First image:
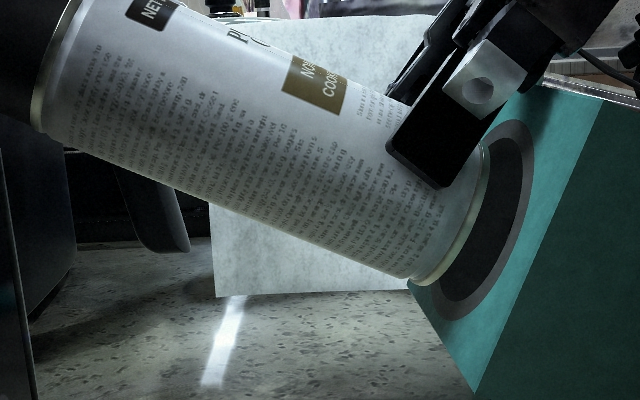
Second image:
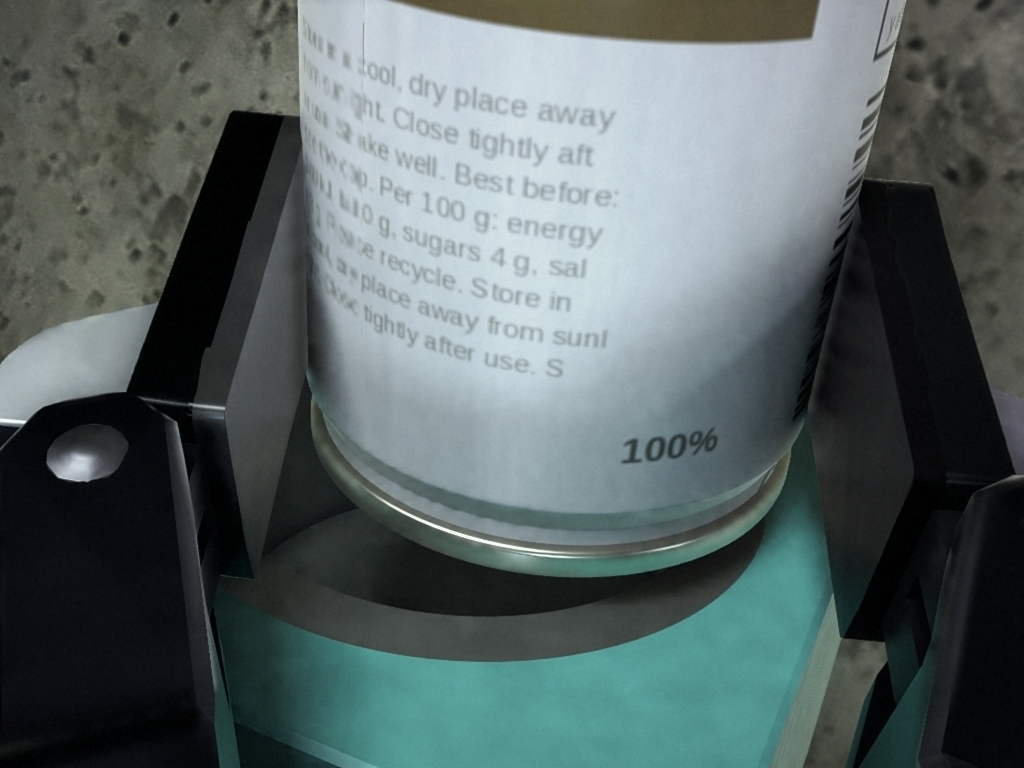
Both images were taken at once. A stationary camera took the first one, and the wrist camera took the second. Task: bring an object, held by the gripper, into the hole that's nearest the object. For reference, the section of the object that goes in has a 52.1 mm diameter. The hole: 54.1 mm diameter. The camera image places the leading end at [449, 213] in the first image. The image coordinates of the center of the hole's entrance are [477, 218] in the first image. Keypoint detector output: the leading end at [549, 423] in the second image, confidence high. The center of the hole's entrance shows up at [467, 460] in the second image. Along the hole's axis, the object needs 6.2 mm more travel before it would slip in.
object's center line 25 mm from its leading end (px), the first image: [380, 183]

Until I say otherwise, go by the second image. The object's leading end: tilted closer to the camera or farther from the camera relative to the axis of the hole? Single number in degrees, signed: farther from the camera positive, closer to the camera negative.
4

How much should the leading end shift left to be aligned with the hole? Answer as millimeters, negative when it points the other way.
8.7
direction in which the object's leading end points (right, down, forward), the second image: [-0.07, 0.85, 0.52]

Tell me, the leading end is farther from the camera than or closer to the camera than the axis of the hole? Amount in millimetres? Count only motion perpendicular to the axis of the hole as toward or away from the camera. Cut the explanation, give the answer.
1.0 mm closer
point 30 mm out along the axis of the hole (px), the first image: [389, 188]
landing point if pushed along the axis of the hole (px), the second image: [544, 471]
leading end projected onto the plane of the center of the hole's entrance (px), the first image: [466, 219]
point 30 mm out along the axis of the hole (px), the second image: [485, 204]

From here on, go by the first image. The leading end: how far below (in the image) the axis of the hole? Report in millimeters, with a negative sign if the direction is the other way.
1.2

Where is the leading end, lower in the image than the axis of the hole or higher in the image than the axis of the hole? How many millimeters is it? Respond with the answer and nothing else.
1.2 mm lower

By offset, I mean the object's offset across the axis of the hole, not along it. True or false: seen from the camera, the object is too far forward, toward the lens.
False
